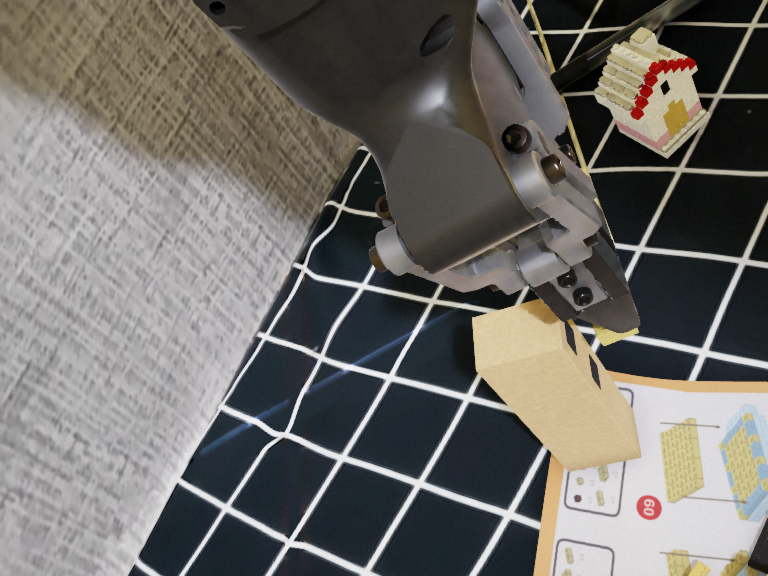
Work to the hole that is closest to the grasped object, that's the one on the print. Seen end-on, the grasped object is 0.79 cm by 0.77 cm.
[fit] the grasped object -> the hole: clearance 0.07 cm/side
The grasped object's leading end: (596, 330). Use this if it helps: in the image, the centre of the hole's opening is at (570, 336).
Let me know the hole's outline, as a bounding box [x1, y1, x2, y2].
[563, 317, 576, 355]
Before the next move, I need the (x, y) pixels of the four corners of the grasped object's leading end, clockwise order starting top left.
(588, 314), (598, 326), (604, 346), (594, 334)
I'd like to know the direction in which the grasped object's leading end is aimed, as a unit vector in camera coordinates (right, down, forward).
[-0.83, 0.39, 0.40]
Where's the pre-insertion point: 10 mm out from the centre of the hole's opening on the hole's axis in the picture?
(601, 328)
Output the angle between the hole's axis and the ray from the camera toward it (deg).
78
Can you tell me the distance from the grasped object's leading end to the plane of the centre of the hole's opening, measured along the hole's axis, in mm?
8.5
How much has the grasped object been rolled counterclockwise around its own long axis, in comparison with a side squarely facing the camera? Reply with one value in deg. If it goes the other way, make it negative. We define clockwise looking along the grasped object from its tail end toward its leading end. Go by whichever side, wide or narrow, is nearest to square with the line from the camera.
-35
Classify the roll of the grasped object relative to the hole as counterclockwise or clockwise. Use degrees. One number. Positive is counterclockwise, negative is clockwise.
-2
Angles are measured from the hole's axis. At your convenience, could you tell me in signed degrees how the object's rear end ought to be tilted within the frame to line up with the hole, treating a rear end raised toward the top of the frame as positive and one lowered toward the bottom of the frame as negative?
-7°
